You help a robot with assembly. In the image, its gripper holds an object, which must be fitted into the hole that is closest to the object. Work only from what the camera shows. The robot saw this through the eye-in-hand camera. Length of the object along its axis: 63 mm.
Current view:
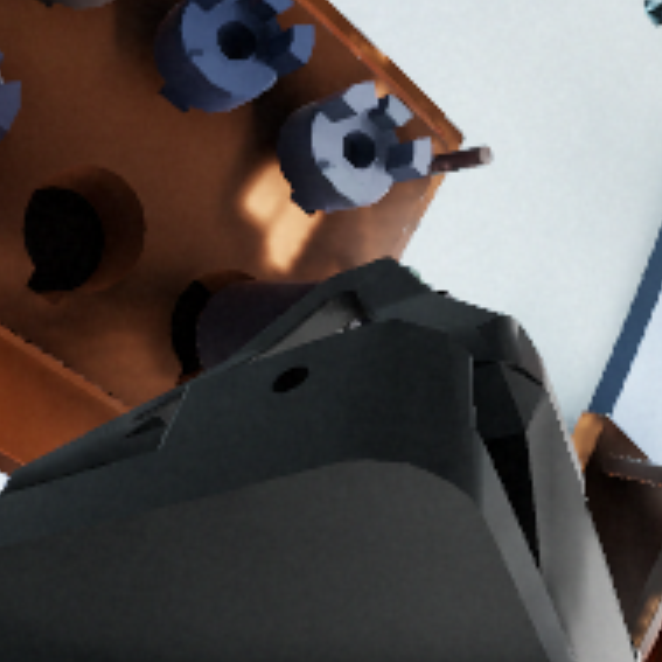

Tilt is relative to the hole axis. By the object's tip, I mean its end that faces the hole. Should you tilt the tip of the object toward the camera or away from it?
away
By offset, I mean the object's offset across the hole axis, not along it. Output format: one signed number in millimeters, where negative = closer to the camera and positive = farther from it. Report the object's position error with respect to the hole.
3
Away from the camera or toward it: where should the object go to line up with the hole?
Toward it
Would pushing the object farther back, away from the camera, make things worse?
Yes
